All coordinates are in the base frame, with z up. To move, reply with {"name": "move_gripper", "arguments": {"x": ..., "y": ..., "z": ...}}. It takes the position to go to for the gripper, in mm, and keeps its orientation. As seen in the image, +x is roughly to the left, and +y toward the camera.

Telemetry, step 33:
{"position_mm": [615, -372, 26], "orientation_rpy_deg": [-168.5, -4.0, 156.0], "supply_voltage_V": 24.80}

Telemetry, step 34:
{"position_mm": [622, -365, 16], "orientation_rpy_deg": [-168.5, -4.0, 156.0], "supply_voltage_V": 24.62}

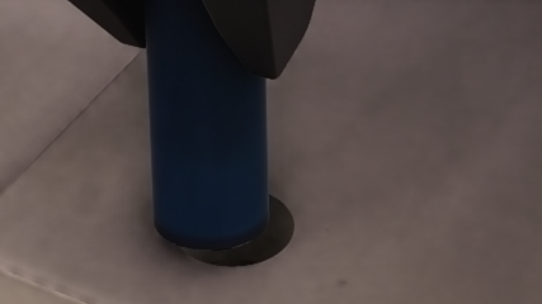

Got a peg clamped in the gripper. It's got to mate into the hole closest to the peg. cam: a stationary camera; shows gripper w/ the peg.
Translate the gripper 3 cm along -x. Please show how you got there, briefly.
Now at [622, -365, 16]
Move by [-30, 0, 0]
x: 622 - 30 = 592
y: -365 + 0 = -365
z: 16 + 0 = 16
=> {"name": "move_gripper", "arguments": {"x": 592, "y": -365, "z": 16}}
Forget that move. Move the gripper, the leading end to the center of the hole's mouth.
{"name": "move_gripper", "arguments": {"x": 619, "y": -367, "z": 14}}
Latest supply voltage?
24.62 V
